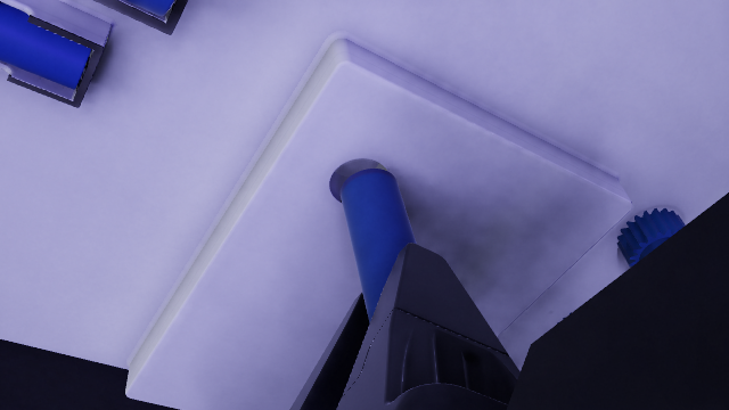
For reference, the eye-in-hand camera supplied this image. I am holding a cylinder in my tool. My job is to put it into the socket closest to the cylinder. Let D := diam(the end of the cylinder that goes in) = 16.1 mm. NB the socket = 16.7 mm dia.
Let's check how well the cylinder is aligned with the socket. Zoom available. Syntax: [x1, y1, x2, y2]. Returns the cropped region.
[280, 160, 450, 330]
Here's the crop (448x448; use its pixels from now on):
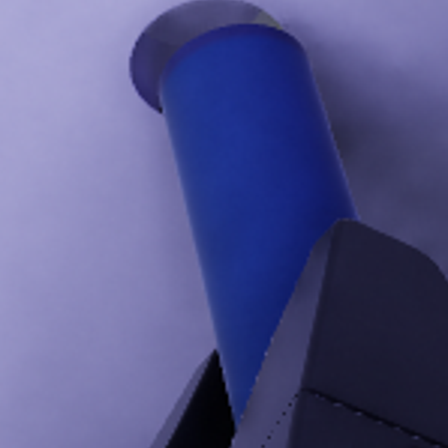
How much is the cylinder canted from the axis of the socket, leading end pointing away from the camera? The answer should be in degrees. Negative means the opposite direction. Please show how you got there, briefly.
Leading end at (233, 76)
20 mm back along its center line: (272, 219)
If it were straight, that would be at (259, 206)
The difference has a component of 16.3 px away from the camera
At about 7.38 px/mm, that's 16.3 / 7.38 = 2.2 mm
Its rear end leans asin(2.2 / 20) = 6° that way, so its leading end points towards the camera
Answer: -6
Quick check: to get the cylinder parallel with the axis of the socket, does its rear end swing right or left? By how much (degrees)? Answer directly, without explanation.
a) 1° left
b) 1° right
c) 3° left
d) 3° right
c
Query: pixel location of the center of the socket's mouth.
(210, 63)
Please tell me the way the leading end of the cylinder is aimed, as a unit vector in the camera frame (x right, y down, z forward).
[-0.18, -0.71, 0.68]
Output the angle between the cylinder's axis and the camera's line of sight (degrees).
46°
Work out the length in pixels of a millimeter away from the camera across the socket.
7.3
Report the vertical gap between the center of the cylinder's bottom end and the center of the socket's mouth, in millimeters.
2.6 mm
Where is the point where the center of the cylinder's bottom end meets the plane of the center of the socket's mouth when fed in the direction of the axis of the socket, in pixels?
(230, 61)
